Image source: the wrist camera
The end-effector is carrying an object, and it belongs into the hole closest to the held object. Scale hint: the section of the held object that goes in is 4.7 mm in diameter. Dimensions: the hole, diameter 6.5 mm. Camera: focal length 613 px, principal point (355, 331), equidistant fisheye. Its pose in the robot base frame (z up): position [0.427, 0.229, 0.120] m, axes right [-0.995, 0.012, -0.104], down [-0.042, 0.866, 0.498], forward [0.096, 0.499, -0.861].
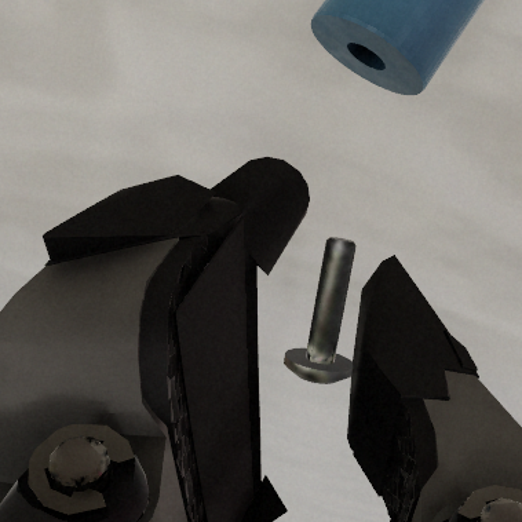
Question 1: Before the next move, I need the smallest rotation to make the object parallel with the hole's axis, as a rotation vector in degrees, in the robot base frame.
[12, 4, -20]
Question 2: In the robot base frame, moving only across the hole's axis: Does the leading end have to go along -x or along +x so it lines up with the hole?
+x
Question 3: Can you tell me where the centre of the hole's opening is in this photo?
(366, 56)
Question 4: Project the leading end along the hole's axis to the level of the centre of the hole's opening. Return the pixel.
(420, 116)
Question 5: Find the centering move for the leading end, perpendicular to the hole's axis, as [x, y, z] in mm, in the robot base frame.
[7.9, -10.4, 8.7]
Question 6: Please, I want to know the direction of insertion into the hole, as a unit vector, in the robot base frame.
[-0.50, -0.75, -0.44]
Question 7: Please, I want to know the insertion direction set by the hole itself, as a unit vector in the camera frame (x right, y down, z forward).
[0.53, -0.85, -0.04]
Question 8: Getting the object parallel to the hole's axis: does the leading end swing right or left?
Right
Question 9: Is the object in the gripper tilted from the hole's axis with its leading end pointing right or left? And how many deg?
Left, 22°
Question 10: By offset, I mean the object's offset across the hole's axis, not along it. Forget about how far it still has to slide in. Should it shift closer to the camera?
Yes
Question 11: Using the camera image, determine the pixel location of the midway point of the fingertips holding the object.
(320, 297)
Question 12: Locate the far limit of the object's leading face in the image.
(340, 237)
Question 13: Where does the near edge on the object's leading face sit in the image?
(342, 241)
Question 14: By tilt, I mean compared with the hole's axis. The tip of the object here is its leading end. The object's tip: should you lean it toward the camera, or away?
away
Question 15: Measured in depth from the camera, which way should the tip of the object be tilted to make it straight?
Away from the camera
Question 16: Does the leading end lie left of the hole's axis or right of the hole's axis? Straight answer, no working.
Right
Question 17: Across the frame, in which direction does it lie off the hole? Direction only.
right
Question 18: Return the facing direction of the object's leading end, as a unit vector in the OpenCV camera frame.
[0.19, -0.95, -0.24]
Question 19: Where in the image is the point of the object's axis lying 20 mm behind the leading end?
(319, 360)
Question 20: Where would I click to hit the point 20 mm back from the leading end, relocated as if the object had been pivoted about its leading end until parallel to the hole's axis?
(274, 347)
